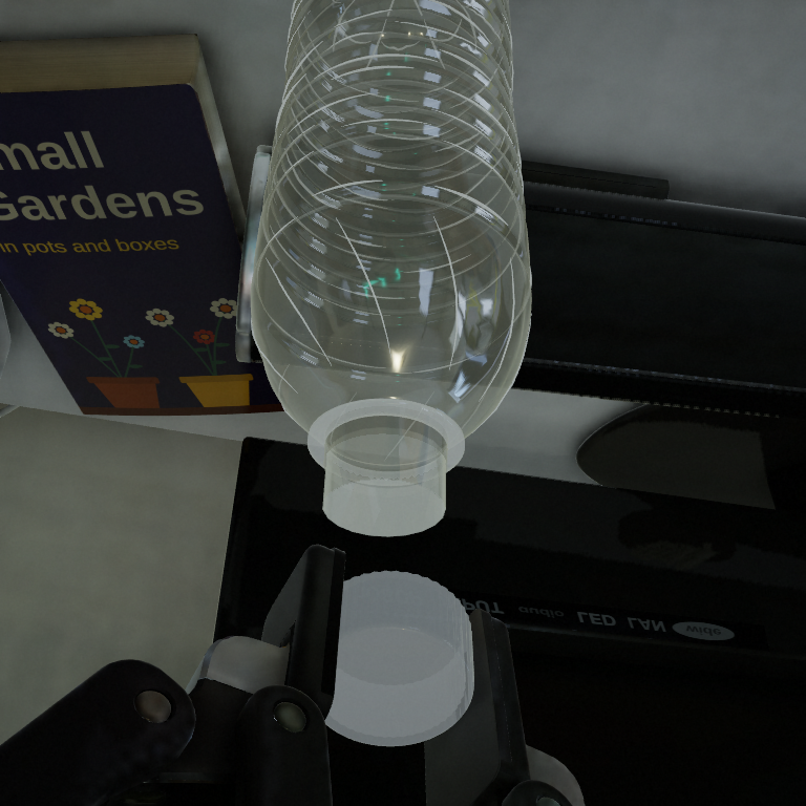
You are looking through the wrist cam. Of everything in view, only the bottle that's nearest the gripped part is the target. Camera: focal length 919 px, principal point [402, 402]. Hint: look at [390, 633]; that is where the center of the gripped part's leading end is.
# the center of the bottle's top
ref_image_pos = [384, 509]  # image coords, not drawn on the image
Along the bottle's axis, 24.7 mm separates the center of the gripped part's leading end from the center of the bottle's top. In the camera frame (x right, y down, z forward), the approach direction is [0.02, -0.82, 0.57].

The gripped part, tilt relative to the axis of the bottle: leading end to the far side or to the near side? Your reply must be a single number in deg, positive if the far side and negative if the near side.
26.6
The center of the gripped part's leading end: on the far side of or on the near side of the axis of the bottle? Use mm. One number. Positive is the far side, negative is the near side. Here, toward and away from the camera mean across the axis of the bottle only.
1
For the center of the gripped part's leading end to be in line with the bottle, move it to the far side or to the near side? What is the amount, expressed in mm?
near side, 1 mm
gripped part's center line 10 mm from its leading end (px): [389, 674]
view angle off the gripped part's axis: 43.0 degrees
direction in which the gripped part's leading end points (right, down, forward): [0.01, -0.48, 0.88]
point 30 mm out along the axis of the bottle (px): [378, 661]
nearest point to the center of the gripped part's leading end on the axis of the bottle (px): [379, 632]
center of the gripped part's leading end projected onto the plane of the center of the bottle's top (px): [394, 511]
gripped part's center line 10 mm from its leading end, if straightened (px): [389, 689]
